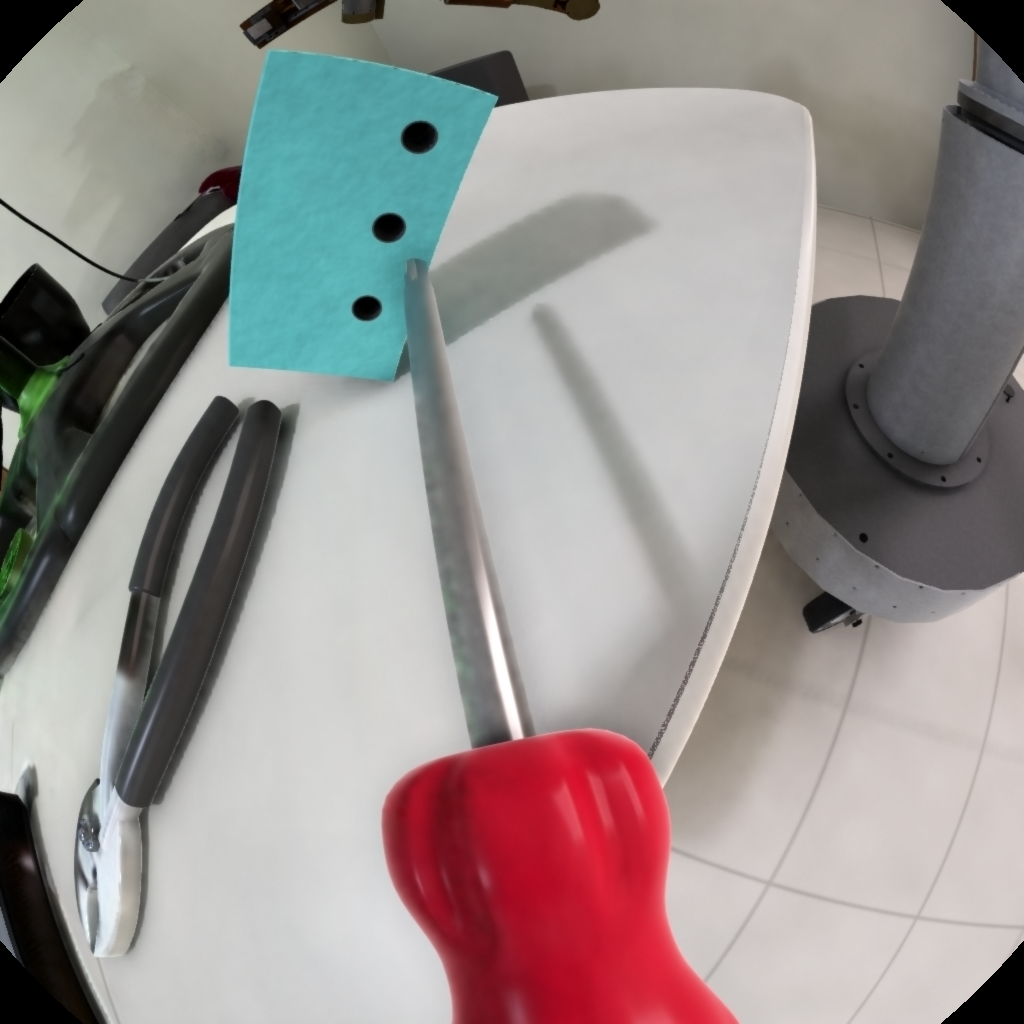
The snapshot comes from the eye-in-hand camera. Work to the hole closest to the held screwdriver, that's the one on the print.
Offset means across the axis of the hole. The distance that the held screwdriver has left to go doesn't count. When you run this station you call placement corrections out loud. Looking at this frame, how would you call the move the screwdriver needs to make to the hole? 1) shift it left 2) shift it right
1
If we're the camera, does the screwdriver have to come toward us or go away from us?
toward us
